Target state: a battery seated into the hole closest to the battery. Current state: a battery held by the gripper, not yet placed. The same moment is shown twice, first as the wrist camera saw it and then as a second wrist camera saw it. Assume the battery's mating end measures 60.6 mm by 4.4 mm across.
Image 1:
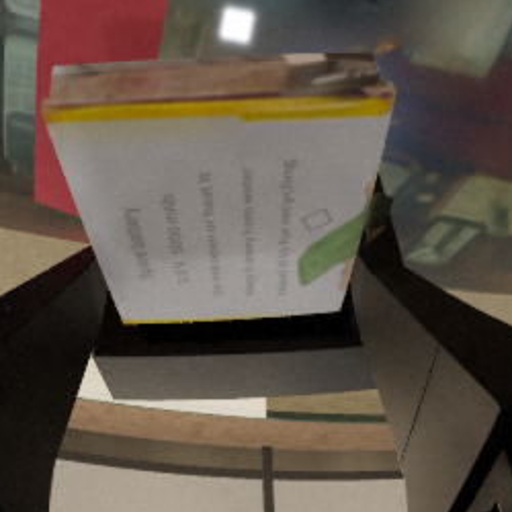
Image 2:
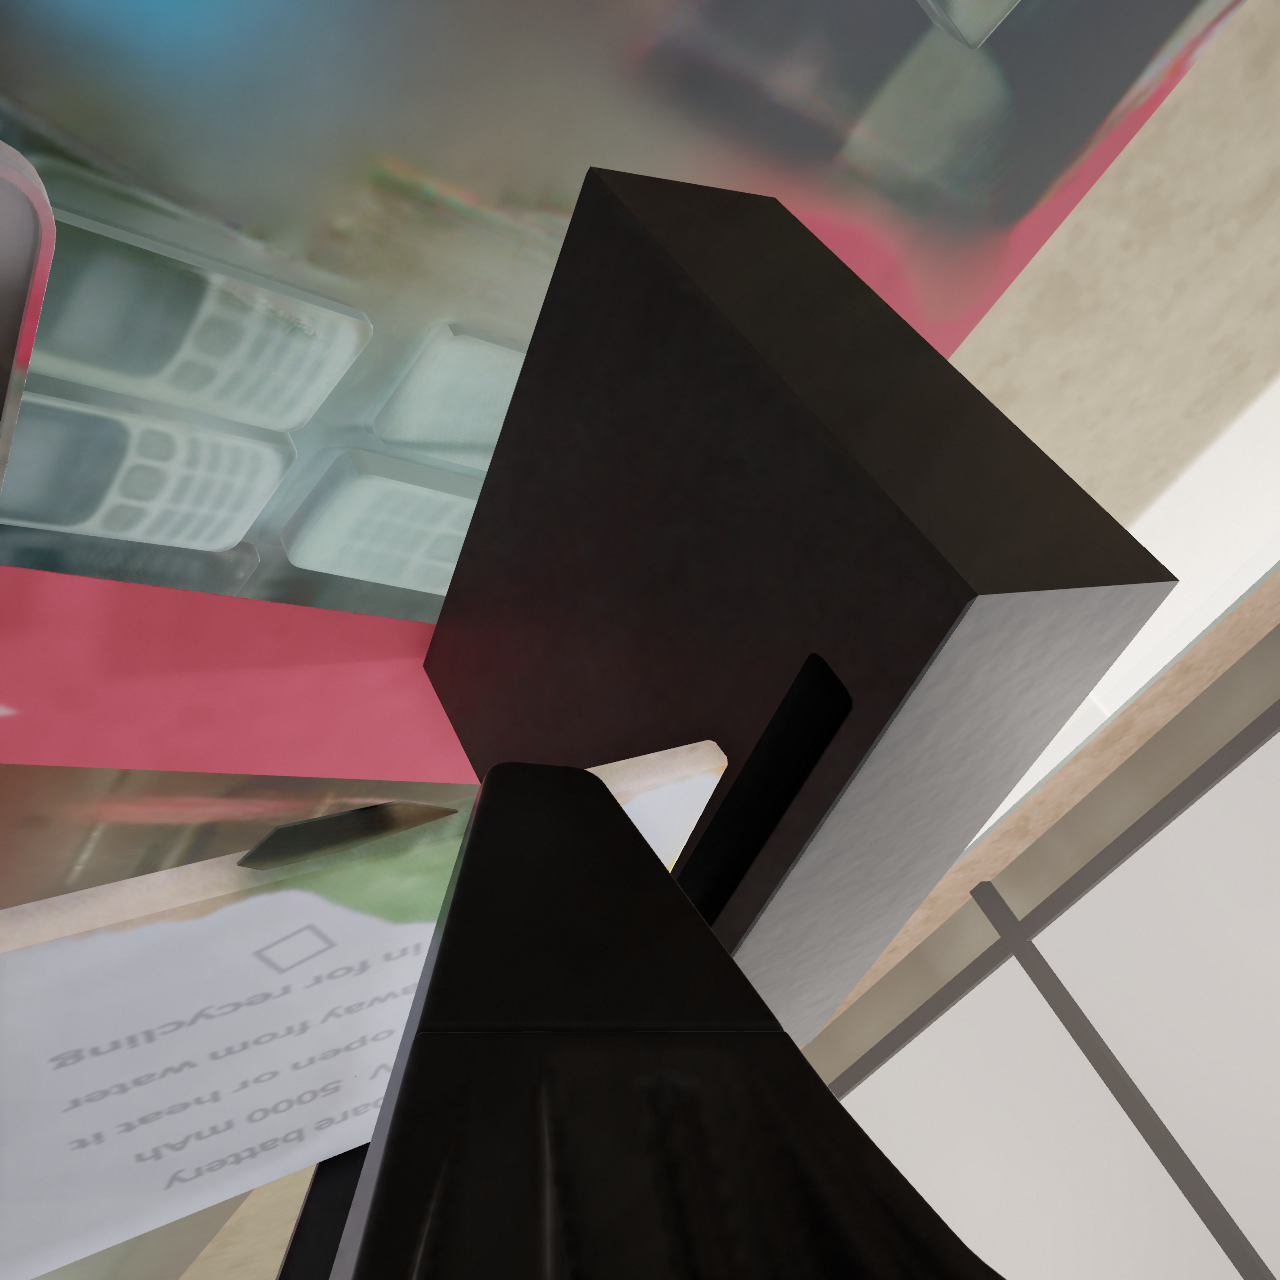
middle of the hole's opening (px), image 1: [247, 327]
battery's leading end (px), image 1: [231, 314]
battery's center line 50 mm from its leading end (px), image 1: [224, 208]
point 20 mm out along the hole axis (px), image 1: [247, 291]
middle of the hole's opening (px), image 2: [723, 854]
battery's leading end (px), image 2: [635, 917]
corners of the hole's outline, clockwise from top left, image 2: [814, 646], [856, 701], [650, 1021], [623, 969]
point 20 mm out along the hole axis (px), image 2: [590, 882]
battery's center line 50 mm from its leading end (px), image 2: [229, 1051]
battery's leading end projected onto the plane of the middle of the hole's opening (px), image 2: [722, 897]
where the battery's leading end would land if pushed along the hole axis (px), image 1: [232, 337]
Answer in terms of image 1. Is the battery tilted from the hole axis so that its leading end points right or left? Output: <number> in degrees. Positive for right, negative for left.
0
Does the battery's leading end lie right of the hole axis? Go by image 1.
no
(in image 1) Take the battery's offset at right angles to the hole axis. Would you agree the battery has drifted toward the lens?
Yes
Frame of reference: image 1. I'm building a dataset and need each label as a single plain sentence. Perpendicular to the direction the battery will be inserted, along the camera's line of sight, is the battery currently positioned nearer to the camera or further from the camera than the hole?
It is positioned nearer to the camera.
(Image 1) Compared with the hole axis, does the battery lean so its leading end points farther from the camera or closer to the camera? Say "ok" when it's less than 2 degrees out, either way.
farther
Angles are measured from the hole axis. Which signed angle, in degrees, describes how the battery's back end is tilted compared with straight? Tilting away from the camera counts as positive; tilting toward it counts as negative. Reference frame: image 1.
-5°
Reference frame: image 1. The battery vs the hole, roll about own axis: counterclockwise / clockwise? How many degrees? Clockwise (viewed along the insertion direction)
counterclockwise, 1 degree
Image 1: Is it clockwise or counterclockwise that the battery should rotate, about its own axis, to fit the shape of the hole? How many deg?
clockwise, 1 degree
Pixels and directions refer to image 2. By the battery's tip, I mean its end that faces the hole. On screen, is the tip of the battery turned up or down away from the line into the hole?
up
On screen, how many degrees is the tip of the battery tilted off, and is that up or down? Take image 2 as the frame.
4°, up
